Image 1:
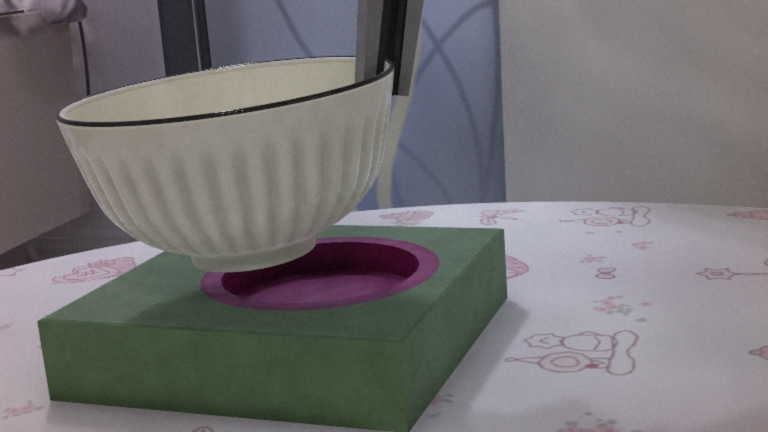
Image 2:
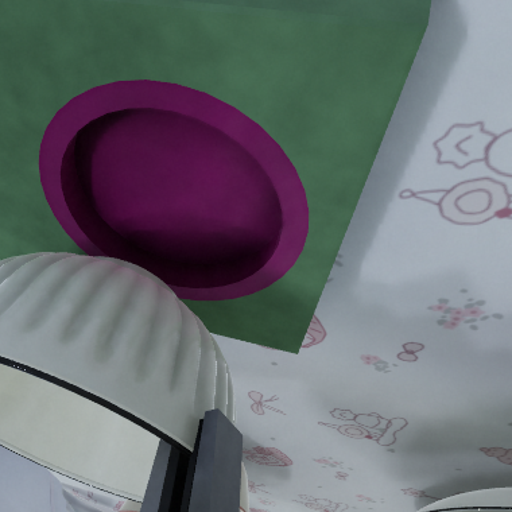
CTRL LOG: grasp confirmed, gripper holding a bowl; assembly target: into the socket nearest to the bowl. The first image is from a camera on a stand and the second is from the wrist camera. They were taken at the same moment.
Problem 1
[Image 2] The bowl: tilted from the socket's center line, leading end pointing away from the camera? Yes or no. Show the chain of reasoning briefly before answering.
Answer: If it were straight, the bowl would be seen about 58° from end-on
It's seen about 60° from end-on
Its tail end leans 60 - 58 = 2° away from the camera, so its leading end points toward the camera
Final answer: no

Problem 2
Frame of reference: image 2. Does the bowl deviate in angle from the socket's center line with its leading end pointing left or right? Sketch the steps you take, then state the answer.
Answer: Leading end at [126, 297]
50 mm back along its center line: [73, 409]
If it were straight, that would be at [77, 409]
The difference has a component of 4.4 px left
At about 2.89 px/mm, that's 4.4 / 2.89 = 1.5 mm
Its tail end leans asin(1.5 / 50) = 2° that way, so its leading end points right
Final answer: right

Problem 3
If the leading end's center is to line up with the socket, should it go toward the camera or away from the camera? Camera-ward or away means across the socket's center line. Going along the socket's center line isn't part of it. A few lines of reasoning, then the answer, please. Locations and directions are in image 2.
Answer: Image 2: leading end at [126, 297], socket at [166, 214]
Image 1: leading end at [254, 251], socket at [320, 269]
Let g be the gap along the axis, d the offset away from image 2's camera, and s the offset to the right in image 2
s ≈ -1.4 mm
In image 2 it looks 34.3 mm out along the axis: 0.74 g + 0.67 d = 34.3
In image 1 it looks 9.2 mm out along the axis: 0.96 g - 0.21 d - 0.2 s = 9.2
Solving: g = 16.5 mm, d = 33.0 mm
Final answer: toward
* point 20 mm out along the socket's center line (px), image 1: [315, 221]
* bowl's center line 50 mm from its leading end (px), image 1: [232, 120]
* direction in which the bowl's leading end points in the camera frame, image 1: [0.13, 0.96, 0.26]
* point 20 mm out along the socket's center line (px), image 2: [148, 257]
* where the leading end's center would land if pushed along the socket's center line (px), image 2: [140, 265]
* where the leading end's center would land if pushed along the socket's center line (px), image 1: [259, 293]

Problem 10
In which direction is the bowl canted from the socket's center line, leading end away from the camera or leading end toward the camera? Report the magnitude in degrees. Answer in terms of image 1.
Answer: away, 1°
